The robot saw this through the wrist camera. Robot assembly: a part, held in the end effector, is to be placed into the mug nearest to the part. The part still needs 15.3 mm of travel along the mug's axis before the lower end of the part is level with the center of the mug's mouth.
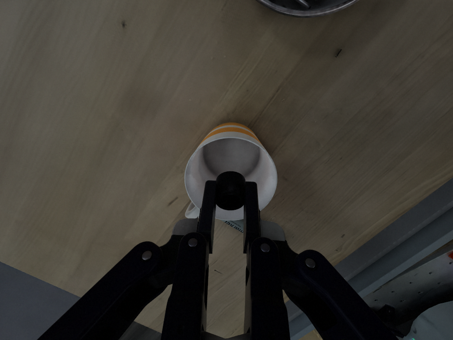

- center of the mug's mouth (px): [230, 182]
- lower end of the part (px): [230, 182]
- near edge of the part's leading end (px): [230, 170]
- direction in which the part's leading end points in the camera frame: [0.04, -0.67, 0.74]
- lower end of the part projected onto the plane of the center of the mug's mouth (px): [230, 173]
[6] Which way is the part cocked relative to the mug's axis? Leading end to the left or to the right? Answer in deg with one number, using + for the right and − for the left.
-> 1
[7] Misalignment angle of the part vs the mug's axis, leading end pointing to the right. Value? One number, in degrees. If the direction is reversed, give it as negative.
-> 1
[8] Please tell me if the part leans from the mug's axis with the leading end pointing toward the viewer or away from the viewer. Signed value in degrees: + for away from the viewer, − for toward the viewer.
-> -20
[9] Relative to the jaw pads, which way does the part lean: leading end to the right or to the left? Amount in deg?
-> 0°
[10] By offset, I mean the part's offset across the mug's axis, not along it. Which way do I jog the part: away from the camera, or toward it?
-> away
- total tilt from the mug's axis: 20°
